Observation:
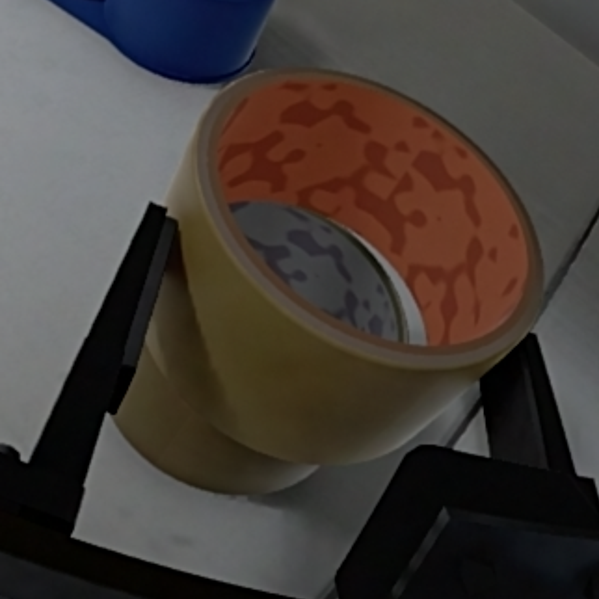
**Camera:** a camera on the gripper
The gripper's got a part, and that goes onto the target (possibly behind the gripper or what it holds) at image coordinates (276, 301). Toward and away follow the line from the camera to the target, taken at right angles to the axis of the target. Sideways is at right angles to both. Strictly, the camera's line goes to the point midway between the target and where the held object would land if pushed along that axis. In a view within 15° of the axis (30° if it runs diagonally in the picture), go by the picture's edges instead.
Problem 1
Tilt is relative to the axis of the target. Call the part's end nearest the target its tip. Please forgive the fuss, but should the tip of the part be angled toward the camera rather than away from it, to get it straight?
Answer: No
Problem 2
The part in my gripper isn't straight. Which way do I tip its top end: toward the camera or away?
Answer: Toward the camera.
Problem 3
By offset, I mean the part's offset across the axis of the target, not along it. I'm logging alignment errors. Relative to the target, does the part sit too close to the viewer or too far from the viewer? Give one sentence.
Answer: It sits too close to the viewer.
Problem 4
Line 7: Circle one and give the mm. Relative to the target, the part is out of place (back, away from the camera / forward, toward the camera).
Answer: Forward, toward the camera, 10.8 mm
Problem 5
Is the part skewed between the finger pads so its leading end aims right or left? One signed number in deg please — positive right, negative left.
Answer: -1
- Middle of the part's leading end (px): (299,312)
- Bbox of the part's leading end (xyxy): [134, 186, 444, 466]
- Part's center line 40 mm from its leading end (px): (368,216)
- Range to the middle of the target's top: 22.1 cm
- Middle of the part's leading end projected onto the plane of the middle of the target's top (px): (278,339)
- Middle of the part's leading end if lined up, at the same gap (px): (296,273)
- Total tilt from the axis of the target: 2°
